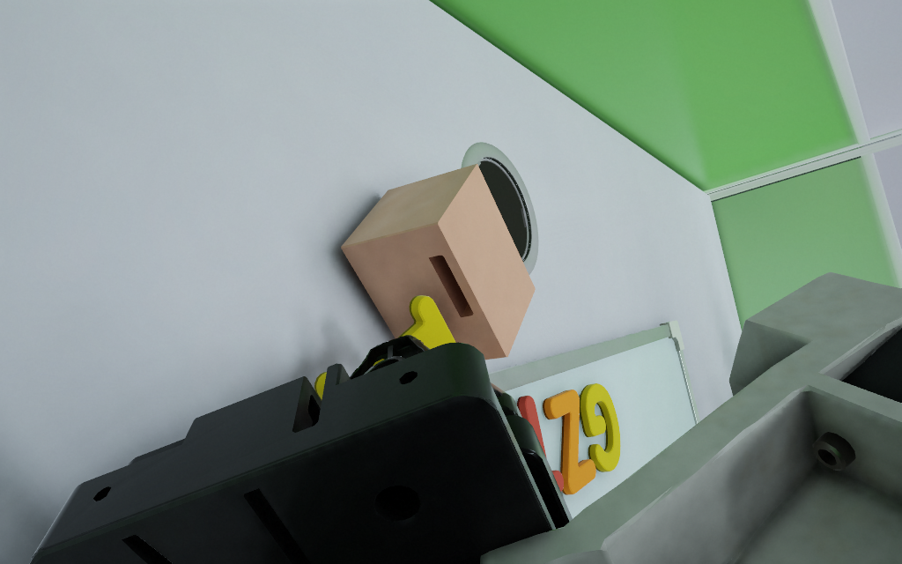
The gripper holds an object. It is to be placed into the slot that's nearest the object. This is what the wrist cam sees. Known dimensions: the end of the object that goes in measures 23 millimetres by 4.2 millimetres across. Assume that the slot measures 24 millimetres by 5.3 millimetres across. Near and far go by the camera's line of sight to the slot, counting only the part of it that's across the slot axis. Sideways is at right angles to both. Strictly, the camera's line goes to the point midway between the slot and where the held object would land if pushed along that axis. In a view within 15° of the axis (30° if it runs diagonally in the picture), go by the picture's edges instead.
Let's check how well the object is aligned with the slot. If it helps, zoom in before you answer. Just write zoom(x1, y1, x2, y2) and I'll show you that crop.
zoom(360, 210, 530, 380)
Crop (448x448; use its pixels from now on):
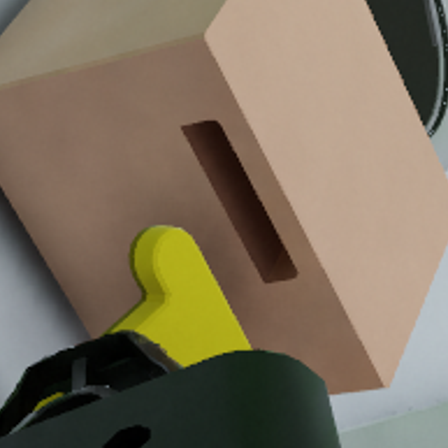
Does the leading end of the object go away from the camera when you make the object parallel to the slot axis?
Yes
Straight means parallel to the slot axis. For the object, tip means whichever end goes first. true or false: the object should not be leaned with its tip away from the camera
false
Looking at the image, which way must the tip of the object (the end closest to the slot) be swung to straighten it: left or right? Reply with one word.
left
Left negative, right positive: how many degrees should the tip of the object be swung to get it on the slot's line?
-16°
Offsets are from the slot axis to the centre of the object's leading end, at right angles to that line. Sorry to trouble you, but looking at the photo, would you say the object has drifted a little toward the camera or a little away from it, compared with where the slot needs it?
away
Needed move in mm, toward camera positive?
0.8 mm
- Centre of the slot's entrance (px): [241, 203]
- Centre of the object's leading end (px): [217, 296]
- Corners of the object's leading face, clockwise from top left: [166, 218], [190, 220], [267, 371], [242, 368]
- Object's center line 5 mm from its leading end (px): [189, 322]
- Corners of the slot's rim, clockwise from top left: [179, 126], [217, 118], [301, 277], [264, 284]
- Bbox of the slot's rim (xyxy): [179, 118, 301, 284]
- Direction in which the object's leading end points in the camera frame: [0.63, -0.56, 0.54]
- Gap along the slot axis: 14.9 mm
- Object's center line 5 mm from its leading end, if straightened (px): [202, 324]
